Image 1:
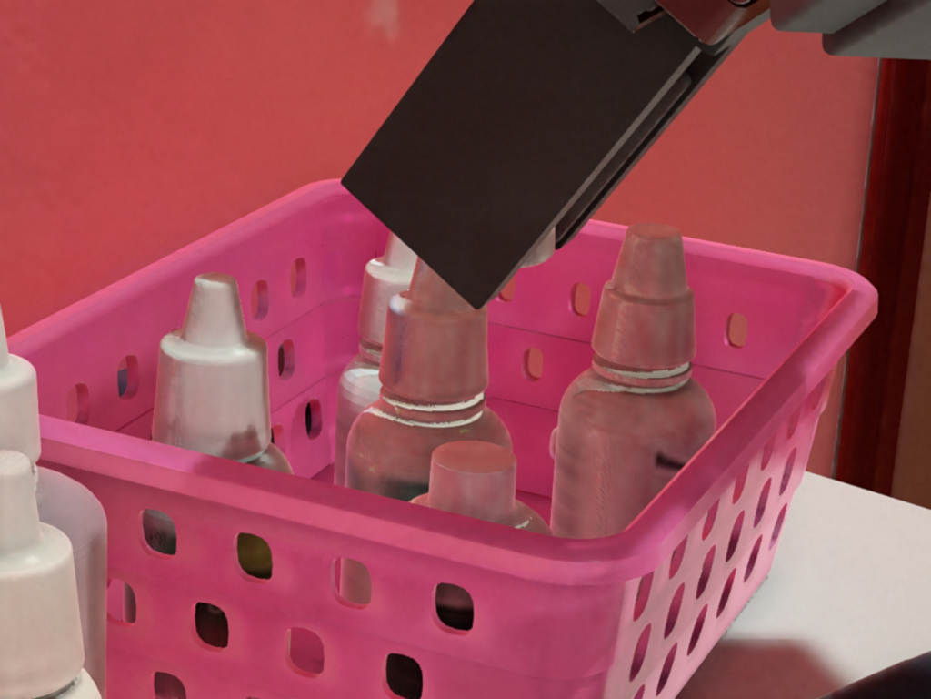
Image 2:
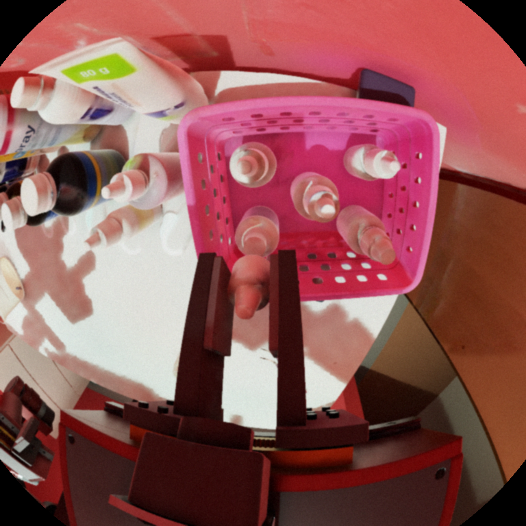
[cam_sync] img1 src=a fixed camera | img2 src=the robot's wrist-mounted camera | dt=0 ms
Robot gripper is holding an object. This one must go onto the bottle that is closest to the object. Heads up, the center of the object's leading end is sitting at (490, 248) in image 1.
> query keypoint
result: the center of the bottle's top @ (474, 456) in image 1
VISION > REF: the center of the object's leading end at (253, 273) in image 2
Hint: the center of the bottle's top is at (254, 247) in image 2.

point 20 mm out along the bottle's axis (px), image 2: (250, 262)
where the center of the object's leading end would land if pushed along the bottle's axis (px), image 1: (476, 449)
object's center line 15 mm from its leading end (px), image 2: (249, 291)
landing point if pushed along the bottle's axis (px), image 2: (258, 245)
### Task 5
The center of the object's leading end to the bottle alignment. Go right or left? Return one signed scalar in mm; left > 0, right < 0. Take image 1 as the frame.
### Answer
0
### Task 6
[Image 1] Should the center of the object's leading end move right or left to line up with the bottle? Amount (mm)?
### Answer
0 mm
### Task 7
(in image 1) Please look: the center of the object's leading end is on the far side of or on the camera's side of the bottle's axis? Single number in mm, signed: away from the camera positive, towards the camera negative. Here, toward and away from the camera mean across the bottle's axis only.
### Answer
3
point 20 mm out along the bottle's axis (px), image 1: (482, 338)
